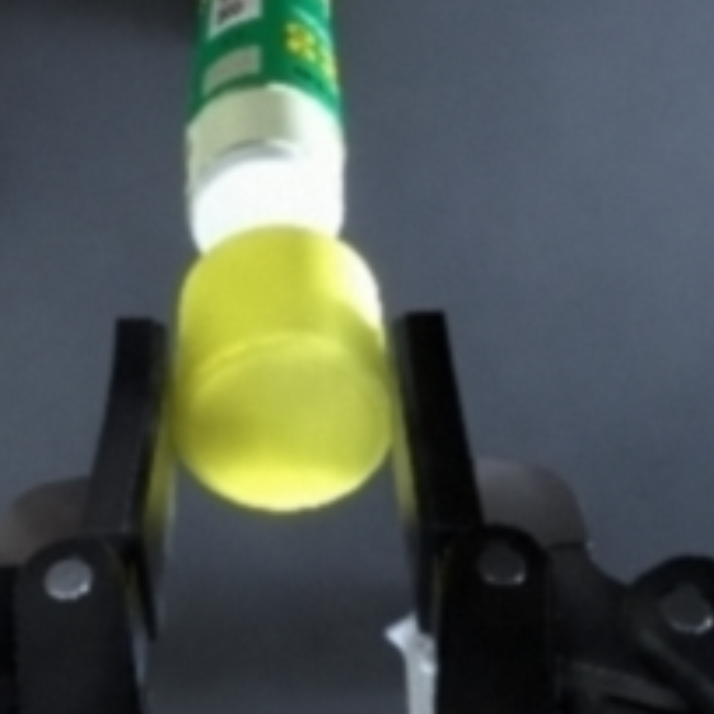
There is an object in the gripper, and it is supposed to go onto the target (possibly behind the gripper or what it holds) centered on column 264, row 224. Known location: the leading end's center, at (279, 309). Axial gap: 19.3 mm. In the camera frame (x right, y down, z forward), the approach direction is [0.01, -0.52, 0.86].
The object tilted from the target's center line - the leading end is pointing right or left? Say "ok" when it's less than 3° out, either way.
ok

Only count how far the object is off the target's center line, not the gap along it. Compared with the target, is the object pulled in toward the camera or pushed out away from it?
Pushed out

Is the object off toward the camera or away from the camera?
away from the camera
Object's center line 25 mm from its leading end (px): (282, 411)
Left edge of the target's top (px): (189, 225)
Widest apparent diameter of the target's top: 149 px
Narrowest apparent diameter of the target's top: 128 px
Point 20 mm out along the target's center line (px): (264, 291)
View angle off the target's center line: 31°
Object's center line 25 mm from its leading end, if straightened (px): (281, 413)
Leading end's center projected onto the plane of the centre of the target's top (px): (278, 244)
